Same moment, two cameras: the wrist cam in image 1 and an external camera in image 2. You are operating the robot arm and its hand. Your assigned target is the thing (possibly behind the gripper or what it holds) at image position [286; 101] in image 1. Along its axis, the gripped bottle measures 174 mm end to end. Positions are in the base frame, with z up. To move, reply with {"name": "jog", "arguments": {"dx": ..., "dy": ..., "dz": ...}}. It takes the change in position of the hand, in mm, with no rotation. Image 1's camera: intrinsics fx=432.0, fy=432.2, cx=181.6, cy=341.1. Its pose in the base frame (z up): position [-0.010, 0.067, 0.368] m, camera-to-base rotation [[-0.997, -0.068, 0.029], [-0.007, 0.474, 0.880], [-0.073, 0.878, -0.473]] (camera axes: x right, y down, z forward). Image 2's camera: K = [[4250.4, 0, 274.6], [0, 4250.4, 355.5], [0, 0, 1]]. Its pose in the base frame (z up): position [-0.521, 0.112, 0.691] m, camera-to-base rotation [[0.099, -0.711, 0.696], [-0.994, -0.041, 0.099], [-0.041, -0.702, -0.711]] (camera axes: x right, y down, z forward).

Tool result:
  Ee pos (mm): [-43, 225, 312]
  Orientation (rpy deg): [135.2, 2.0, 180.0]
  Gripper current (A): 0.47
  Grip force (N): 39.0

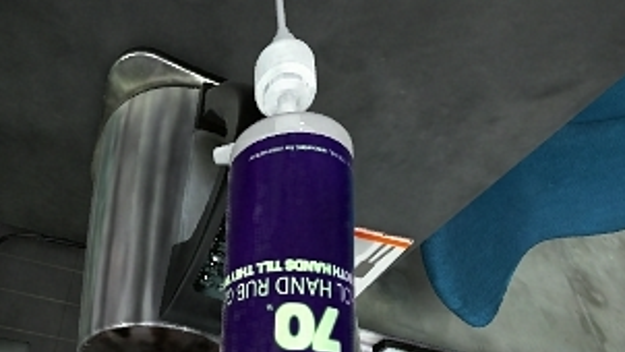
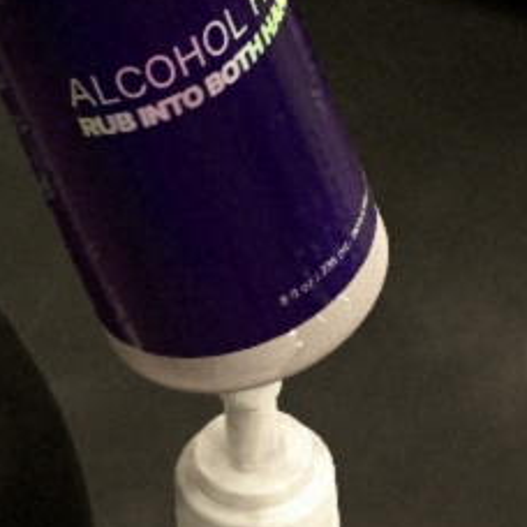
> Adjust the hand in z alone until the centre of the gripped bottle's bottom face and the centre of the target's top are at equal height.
{"name": "jog", "arguments": {"dx": 0, "dy": 0, "dz": -34}}
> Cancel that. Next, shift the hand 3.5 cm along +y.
{"name": "jog", "arguments": {"dx": 0, "dy": 35, "dz": 0}}
